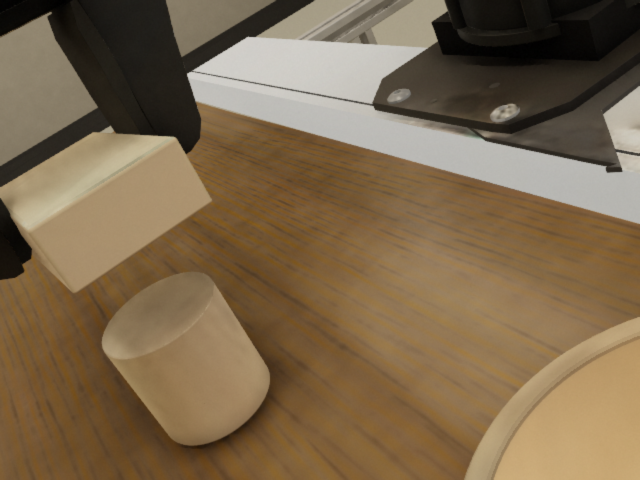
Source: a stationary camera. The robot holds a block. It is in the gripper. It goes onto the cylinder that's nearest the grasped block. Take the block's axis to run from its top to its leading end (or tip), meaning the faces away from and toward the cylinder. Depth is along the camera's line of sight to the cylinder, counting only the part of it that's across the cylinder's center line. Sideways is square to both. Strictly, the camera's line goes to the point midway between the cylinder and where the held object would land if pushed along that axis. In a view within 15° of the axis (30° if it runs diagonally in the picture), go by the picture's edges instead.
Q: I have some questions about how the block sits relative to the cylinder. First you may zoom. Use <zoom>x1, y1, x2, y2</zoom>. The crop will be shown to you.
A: <zoom>0, 100, 380, 480</zoom>
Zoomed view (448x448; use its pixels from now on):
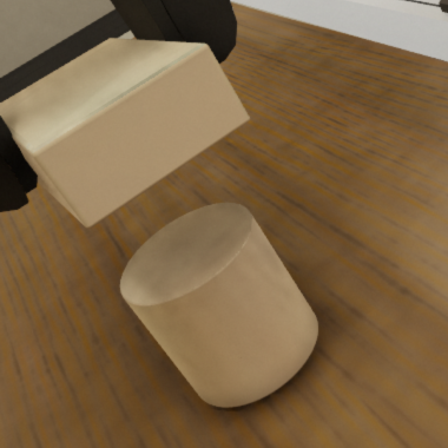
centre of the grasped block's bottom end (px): [123, 148]
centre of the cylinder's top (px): [185, 250]
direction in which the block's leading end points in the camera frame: [0.43, 0.81, 0.39]
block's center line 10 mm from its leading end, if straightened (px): [93, 103]
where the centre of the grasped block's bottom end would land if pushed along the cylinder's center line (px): [188, 243]

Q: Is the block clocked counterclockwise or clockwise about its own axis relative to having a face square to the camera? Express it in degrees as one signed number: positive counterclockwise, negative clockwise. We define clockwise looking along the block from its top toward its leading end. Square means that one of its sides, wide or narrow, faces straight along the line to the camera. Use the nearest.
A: +8

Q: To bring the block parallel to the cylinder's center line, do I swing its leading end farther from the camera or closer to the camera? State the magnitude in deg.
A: 5 degrees farther

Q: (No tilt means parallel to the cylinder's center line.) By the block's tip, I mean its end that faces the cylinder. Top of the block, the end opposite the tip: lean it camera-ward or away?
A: Camera-ward

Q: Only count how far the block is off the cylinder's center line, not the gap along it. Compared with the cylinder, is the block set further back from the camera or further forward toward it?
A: Further back
